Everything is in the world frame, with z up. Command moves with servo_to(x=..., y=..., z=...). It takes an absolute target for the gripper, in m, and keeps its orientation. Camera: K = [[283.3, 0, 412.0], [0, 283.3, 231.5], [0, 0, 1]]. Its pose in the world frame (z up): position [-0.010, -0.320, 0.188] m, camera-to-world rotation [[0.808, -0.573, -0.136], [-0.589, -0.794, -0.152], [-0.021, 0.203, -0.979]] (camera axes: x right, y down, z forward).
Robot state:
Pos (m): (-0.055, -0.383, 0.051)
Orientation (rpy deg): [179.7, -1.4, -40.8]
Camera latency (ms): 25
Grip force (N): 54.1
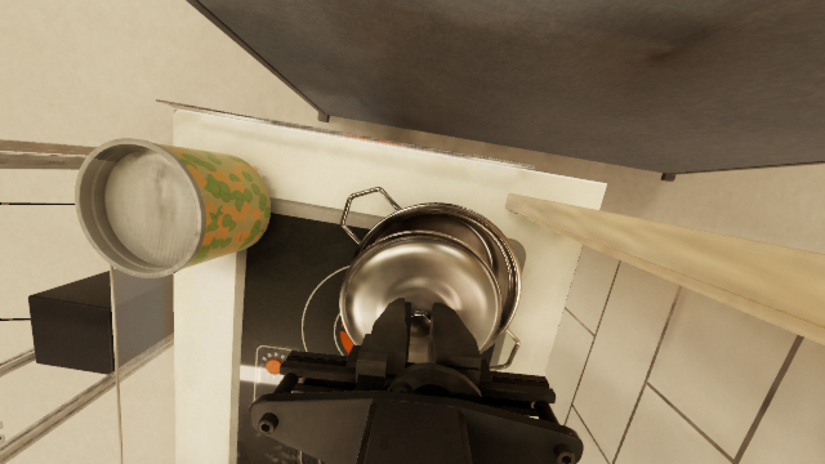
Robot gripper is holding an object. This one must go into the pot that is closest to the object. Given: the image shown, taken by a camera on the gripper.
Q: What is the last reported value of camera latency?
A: 25 ms
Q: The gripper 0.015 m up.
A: servo_to(x=-0.055, y=-0.383, z=0.066)
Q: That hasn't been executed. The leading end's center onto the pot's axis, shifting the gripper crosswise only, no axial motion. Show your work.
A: Now at (-0.055, -0.383, 0.051)
Move by (0.012, 0.002, 0.000)
x: -0.055 + 0.012 = -0.043
y: -0.383 + 0.002 = -0.381
z: 0.051 + 0.000 = 0.051
Answer: servo_to(x=-0.043, y=-0.381, z=0.051)
